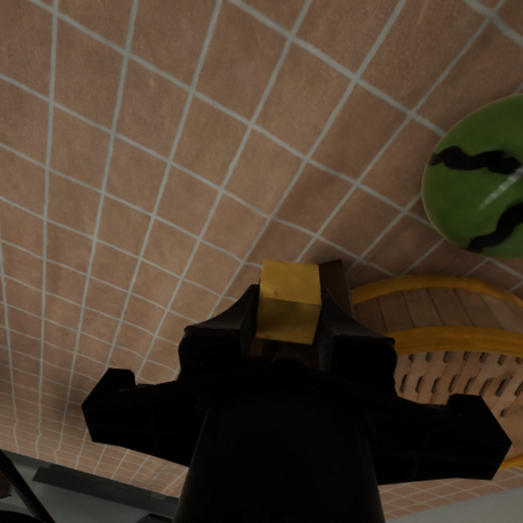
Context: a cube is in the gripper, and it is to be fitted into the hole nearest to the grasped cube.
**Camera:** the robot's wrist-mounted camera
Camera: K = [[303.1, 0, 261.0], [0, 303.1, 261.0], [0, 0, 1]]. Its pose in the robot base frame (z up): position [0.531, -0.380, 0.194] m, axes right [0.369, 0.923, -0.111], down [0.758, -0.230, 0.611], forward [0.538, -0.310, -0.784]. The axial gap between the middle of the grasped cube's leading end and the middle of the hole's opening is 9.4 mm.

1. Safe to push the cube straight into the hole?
No. Tilt the cube's back end 24° left and 10° to the far side, pivoting on its leading end. Then guide it straight in.
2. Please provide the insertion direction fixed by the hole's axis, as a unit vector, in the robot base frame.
[1.00, 0.00, 0.00]
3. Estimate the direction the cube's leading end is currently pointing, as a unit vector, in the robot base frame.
[0.90, -0.43, 0.01]
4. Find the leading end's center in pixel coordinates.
(284, 320)
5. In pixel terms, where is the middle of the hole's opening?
(289, 328)
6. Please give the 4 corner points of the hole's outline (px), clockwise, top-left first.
(266, 313), (315, 303), (318, 347), (261, 357)
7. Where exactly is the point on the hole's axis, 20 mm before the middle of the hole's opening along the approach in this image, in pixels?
(279, 308)
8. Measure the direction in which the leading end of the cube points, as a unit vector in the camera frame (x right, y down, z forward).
[-0.07, 0.79, 0.61]
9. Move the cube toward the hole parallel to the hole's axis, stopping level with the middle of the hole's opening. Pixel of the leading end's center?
(289, 329)
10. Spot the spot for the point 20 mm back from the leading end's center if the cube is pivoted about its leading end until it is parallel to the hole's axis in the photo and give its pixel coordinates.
(274, 298)
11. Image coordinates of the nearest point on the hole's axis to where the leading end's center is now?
(284, 319)
